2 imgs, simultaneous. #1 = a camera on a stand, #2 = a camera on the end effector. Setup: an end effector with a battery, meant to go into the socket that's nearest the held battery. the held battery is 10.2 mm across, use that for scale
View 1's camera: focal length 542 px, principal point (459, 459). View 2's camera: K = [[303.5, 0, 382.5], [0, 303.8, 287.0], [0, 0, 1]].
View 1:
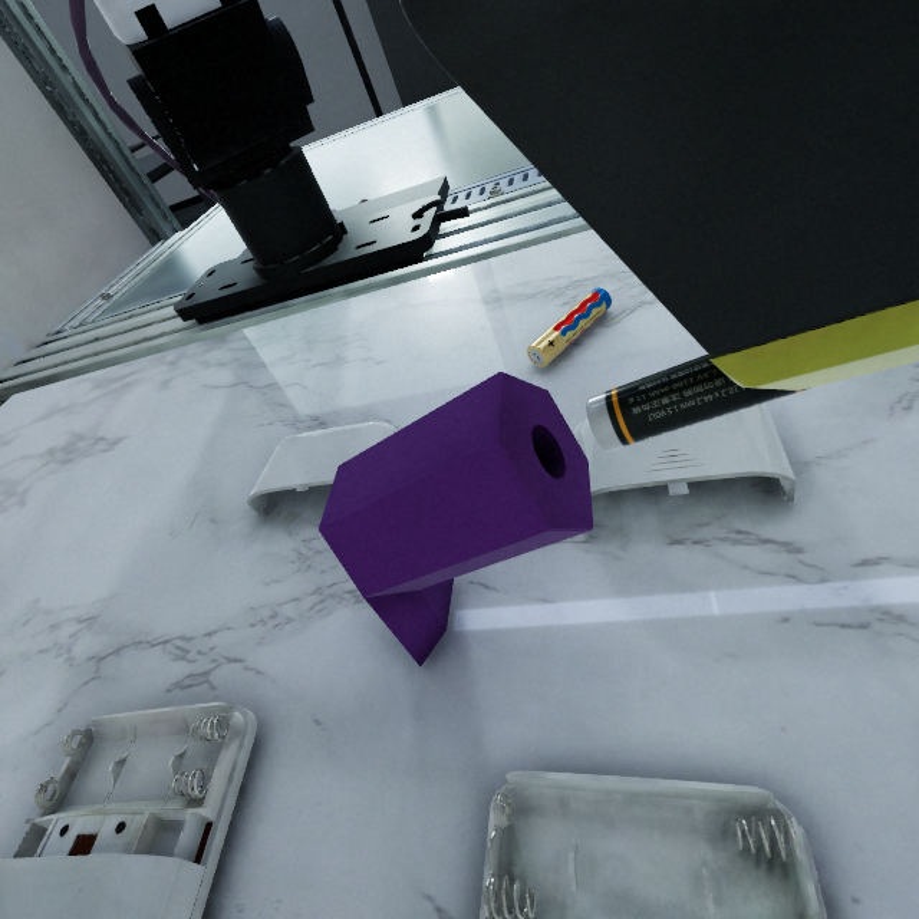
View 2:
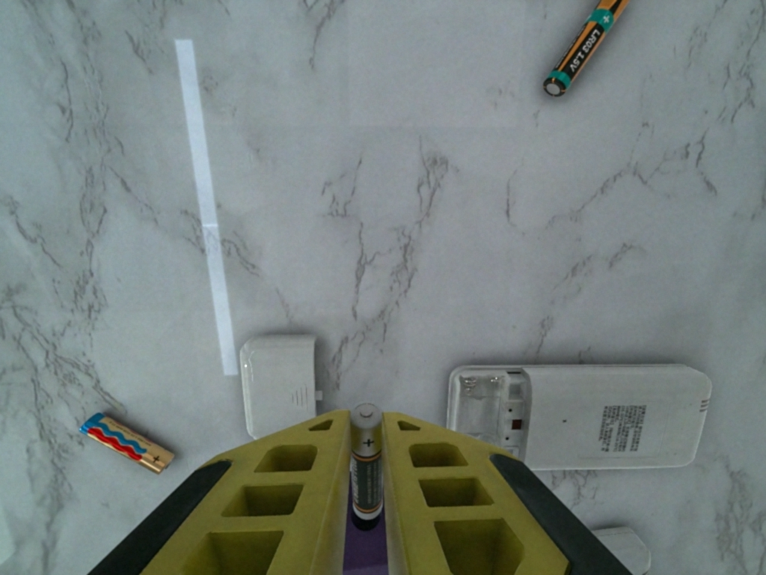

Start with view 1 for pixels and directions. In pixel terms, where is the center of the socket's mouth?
(549, 451)
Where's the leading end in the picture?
(595, 425)
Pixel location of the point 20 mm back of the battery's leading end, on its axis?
(713, 385)
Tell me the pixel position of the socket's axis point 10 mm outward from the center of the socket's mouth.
(595, 430)
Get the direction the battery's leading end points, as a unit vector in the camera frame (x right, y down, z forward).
[-0.83, 0.29, 0.47]
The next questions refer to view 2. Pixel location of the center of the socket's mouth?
(365, 512)
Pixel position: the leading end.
(367, 504)
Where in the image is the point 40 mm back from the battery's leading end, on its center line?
(366, 422)
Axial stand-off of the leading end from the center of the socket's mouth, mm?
10.8 mm
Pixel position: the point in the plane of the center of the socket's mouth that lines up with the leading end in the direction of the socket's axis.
(368, 517)
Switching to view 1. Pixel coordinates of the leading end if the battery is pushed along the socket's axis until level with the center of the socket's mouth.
(544, 449)
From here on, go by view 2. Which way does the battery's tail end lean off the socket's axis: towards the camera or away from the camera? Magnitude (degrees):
Away, 8°
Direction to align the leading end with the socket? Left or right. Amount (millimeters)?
Left, 0.8 mm
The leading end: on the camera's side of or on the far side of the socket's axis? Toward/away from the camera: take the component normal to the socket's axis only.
Camera's side
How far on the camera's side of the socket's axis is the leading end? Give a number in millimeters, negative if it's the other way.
1.7
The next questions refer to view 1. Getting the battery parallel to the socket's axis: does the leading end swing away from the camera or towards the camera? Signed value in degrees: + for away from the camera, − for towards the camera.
5
